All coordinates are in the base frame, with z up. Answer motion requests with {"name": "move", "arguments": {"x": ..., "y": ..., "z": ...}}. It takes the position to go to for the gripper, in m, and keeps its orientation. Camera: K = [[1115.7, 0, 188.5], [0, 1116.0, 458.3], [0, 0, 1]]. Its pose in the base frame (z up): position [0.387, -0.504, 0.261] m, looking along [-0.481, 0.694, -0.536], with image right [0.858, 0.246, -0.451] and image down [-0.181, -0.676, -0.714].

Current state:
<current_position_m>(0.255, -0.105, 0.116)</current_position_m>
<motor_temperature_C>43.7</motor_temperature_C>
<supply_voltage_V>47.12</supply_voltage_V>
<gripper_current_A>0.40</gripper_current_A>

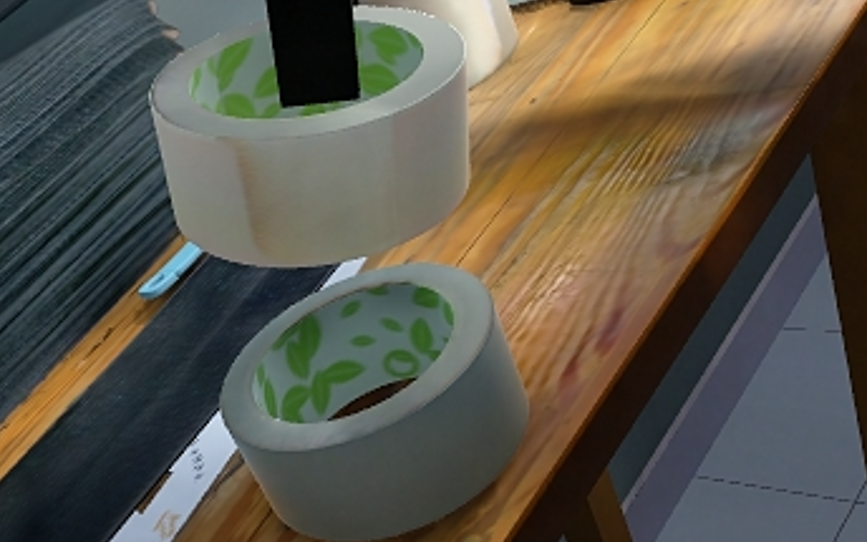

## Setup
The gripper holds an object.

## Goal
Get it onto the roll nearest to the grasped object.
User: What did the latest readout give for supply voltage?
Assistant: 47.12 V
